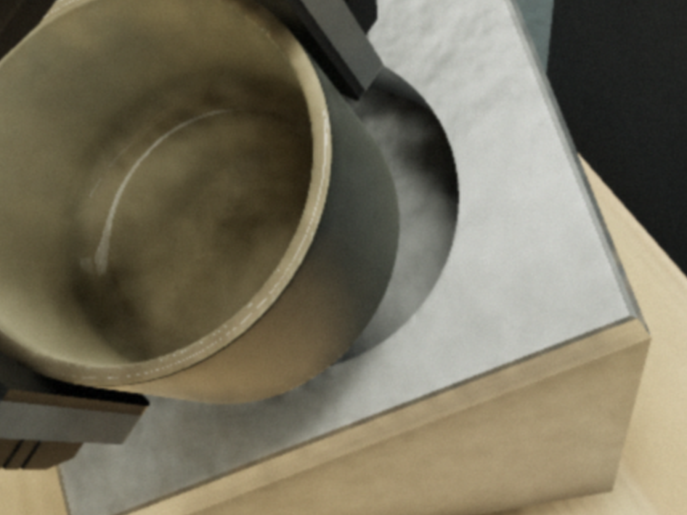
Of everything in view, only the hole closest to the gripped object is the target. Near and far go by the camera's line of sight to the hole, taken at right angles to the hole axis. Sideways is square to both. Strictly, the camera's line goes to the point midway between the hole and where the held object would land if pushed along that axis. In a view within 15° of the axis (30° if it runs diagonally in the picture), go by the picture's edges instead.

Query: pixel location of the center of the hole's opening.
(299,205)
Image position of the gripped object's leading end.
(239,235)
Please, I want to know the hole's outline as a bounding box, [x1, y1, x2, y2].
[150, 50, 458, 370]
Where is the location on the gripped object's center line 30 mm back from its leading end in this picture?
(154,186)
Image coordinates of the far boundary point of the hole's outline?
(168,145)
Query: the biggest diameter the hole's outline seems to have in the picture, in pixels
329 px
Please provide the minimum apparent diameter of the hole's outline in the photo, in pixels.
299 px
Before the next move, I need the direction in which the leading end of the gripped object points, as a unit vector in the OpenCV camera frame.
[0.19, 0.24, 0.95]
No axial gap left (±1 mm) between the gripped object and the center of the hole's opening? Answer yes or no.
No
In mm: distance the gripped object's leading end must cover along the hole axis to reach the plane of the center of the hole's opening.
13.1 mm
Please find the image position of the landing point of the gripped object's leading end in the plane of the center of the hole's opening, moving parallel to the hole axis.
(270,248)
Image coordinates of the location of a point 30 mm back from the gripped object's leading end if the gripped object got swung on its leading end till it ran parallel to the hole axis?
(146,198)
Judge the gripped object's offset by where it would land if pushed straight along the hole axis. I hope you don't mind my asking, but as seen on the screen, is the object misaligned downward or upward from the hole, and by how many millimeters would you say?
Downward, 9.0 mm
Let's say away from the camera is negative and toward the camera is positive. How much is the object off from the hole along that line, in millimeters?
-1.4 mm
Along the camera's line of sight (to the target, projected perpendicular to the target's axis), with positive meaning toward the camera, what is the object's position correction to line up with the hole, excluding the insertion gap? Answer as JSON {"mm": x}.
{"mm": 1.4}
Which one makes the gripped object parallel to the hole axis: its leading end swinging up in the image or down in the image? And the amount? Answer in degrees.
Up, 4°
